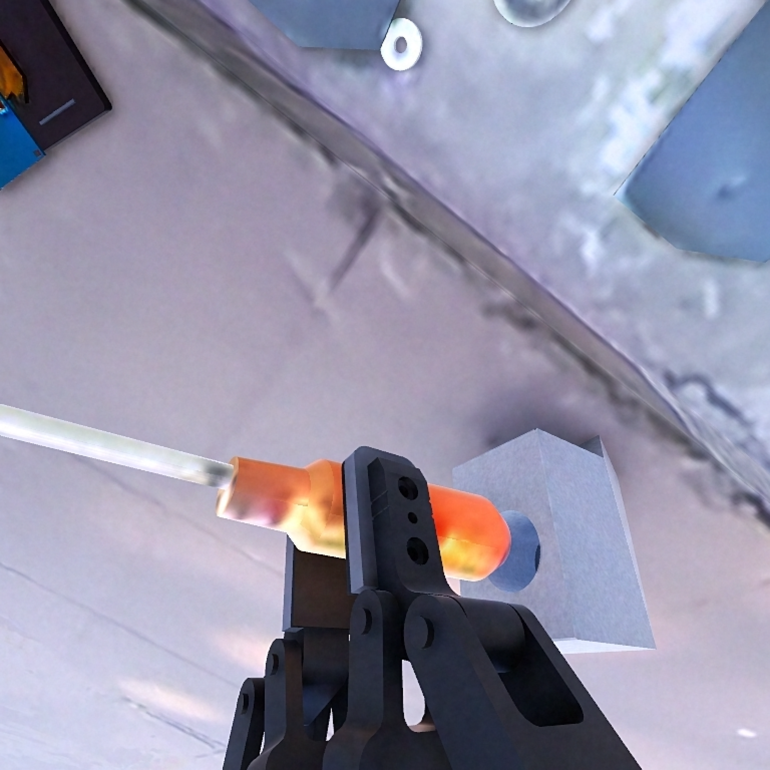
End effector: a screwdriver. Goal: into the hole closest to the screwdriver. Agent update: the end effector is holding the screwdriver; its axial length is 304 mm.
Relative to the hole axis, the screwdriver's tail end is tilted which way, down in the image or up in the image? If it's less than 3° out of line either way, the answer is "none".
none
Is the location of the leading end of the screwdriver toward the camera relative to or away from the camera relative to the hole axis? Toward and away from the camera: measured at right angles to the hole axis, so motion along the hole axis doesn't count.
Toward
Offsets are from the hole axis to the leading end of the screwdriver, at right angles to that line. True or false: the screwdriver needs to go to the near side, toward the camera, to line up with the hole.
False
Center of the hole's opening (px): (508, 549)
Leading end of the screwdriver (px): (492, 540)
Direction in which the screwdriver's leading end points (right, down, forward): [0.82, 0.32, 0.47]
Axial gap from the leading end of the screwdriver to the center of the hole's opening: 21.3 mm
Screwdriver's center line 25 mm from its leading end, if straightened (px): (439, 527)
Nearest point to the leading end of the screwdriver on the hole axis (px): (470, 540)
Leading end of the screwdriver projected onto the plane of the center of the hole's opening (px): (531, 550)
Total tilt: 1.1°
